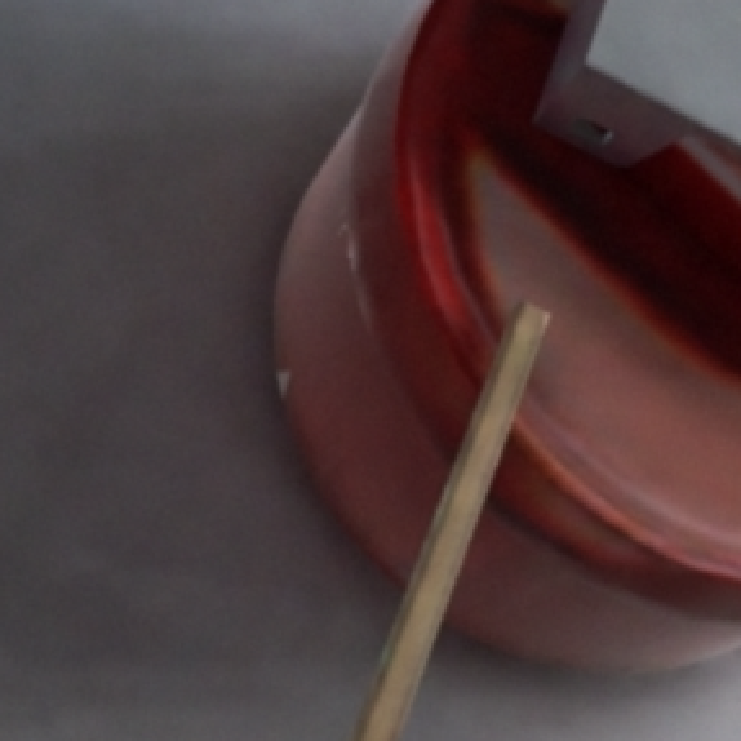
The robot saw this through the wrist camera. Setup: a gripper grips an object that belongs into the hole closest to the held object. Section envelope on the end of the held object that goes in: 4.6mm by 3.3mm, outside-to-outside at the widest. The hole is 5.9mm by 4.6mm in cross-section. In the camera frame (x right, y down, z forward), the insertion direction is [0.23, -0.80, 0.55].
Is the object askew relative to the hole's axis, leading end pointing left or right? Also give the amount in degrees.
Right, 2 degrees
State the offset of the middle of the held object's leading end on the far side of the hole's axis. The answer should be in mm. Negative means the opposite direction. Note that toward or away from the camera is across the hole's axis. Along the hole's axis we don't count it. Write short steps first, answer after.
Leading end at (531, 312), hole at (590, 131)
Gap along the axis ≈ 32.7 mm
Pushed straight in, it lands at (592, 124)
Its miss has a component of 7.4 px toward the camera
Scale that way ≈ 4.0 px/mm
Offset = 7.4 / 4.0 = 1.8 mm
=> -1.8
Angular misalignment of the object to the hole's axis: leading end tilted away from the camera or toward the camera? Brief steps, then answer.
Leading end at (531, 312)
50 mm back along its center line: (409, 651)
If it were straight, that would be at (416, 668)
The difference has a component of 11.9 px toward the camera
At about 2.51 px/mm, that's 11.9 / 2.51 = 4.7 mm
Its tail end leans asin(4.7 / 50) = 5° that way, so its leading end points away from the camera
=> Away
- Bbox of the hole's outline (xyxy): [566, 117, 612, 147]
